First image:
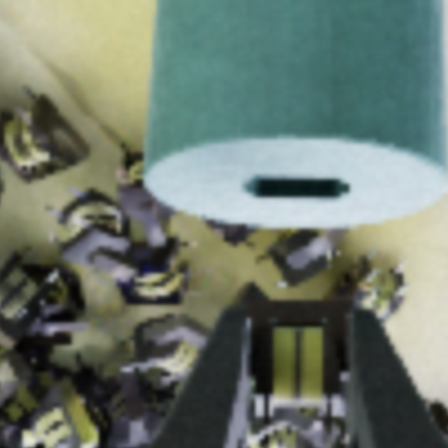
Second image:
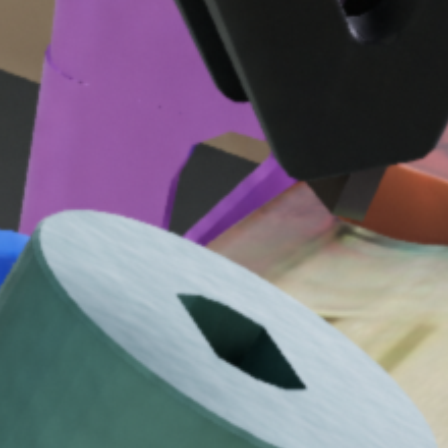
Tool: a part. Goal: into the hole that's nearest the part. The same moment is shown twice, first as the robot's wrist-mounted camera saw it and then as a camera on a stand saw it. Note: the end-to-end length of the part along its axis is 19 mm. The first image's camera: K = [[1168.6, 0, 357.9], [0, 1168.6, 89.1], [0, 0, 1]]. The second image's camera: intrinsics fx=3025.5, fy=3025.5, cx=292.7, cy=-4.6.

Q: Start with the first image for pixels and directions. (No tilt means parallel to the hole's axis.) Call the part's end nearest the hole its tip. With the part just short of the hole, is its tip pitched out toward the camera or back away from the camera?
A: Back away from the camera
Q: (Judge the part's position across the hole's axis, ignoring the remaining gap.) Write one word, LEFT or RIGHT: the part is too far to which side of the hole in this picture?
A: RIGHT
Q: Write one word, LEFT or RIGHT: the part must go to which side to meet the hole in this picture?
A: LEFT
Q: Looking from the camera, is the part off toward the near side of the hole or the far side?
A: Near side
